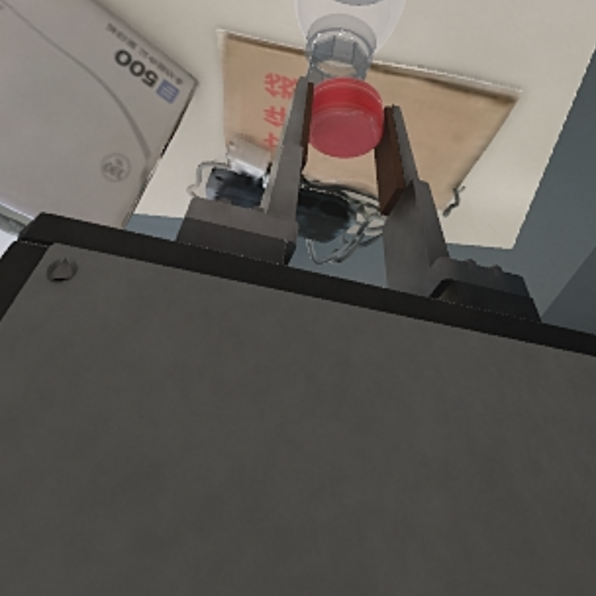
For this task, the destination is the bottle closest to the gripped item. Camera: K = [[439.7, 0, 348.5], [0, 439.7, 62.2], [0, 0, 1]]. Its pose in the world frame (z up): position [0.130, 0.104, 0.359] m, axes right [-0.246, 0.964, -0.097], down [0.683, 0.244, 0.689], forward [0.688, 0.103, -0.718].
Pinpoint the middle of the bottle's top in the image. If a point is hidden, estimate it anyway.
[334, 79]

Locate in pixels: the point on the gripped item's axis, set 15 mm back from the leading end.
[343, 130]

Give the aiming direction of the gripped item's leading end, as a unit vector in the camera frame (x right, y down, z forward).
[0.05, -0.63, 0.77]

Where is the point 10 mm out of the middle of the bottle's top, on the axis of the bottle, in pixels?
[332, 96]

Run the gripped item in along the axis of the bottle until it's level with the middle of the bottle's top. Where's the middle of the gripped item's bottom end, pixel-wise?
[347, 85]

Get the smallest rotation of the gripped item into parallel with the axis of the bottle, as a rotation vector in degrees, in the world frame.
[2, 5, 0]

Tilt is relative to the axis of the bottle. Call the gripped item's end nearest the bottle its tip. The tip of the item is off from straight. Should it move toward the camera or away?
toward

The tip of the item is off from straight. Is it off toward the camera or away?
away

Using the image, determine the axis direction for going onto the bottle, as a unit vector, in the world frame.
[0.00, 0.00, -1.00]

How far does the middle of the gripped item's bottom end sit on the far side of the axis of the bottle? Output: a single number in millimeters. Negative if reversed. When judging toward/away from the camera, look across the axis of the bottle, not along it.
2

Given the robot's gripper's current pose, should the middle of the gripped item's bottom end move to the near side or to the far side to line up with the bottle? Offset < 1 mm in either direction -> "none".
near side

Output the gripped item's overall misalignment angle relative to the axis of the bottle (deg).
5°
